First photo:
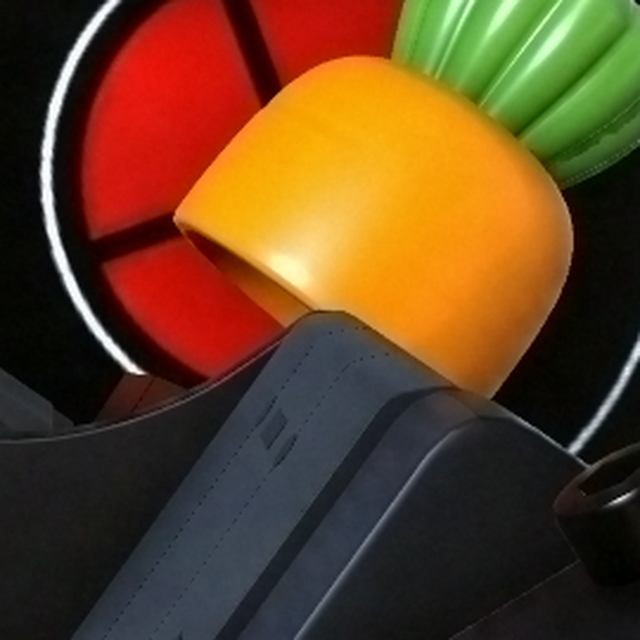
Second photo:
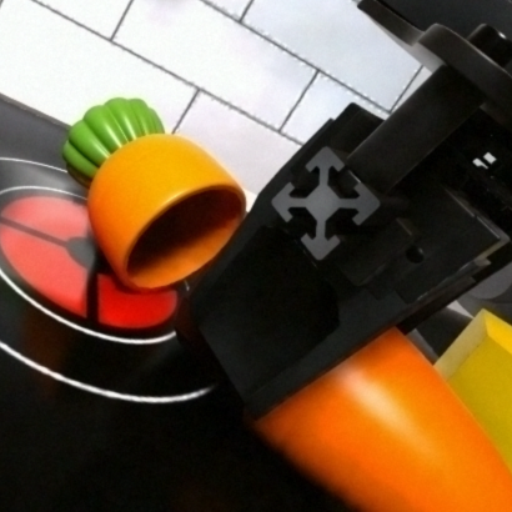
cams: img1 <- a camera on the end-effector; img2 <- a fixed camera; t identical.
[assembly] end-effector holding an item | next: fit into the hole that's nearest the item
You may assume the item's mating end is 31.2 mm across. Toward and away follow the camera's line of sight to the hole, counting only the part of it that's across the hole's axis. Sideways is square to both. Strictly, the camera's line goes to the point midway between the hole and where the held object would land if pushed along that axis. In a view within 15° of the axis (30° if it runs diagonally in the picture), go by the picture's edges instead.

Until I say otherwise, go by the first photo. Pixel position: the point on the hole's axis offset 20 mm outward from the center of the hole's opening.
(190, 481)
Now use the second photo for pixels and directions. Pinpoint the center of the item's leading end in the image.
(223, 288)
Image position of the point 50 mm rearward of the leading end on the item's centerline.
(417, 460)
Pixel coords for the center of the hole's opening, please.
(186, 240)
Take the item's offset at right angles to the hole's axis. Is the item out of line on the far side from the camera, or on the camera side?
On the far side from the camera, 4.3 mm.
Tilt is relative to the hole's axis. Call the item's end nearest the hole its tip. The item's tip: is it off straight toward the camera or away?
Away, by 2°.
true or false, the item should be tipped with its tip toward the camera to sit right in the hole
true
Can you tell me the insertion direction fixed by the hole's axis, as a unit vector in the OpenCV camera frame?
[-0.52, -0.62, 0.59]
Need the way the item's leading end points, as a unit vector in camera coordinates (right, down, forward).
[-0.66, -0.48, 0.58]
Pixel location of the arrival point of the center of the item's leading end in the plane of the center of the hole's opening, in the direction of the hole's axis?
(192, 246)
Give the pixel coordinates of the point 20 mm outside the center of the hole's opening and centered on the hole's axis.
(234, 303)
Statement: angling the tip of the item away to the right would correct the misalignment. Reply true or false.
true
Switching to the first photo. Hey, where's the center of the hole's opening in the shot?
(311, 330)
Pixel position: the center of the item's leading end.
(254, 456)
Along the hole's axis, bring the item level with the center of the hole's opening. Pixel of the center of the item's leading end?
(336, 352)
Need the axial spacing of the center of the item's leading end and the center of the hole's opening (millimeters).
13.9 mm
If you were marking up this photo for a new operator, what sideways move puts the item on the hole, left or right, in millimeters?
Left, 3.5 mm
